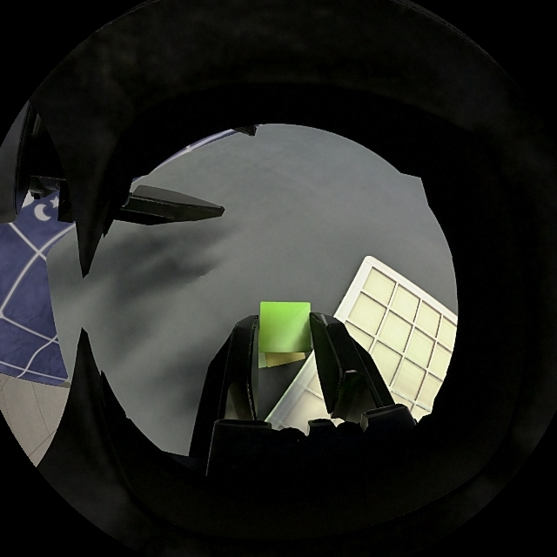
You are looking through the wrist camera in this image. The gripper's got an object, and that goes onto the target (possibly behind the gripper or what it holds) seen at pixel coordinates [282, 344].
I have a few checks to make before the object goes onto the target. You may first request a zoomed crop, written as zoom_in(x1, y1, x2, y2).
zoom_in(230, 290, 330, 390)
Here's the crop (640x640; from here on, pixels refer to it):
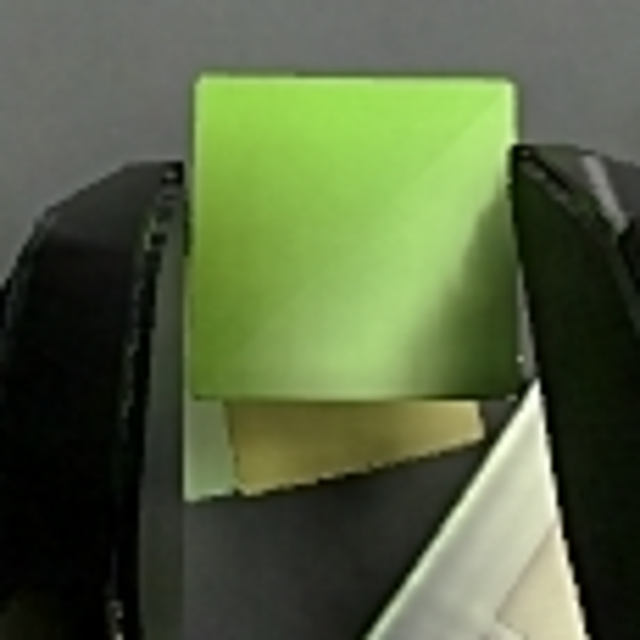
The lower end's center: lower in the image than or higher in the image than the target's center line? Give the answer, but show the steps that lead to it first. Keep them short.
Lower end at [353, 241], target at [337, 349]
Gap along the axis ≈ 36.5 mm
Pushed straight on, it lands at [322, 327]
Its miss has a component of 21.0 px toward the top of the picture
Scale that way ≈ 8.96 px/mm
Offset = 21.0 / 8.96 = 2.3 mm
Answer: Higher
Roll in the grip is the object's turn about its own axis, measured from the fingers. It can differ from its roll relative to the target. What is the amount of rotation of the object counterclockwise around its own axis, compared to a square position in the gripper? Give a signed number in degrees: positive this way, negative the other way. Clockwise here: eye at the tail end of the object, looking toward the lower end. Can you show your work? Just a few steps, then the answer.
Across its lower end, its midline runs from [192, 238] to [512, 241]
Square in the fingers, that would run from [192, 241] to [512, 238]
So it's rolled about 1° clockwise
Answer: -1
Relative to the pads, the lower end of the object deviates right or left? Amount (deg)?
Unclear from this view: probably between 29 deg left and 5 deg right. I'd look again from closer, or from another side.
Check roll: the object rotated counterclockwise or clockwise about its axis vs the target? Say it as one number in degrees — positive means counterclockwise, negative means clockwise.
-13
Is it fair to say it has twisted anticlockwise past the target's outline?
No
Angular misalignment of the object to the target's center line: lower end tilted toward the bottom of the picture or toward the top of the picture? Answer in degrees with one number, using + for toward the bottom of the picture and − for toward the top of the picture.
-8
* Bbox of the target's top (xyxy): [190, 208, 487, 494]
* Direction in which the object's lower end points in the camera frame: [-0.04, 0.34, 0.94]
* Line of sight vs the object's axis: 8 deg
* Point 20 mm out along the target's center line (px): [355, 310]
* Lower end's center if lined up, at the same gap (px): [374, 268]
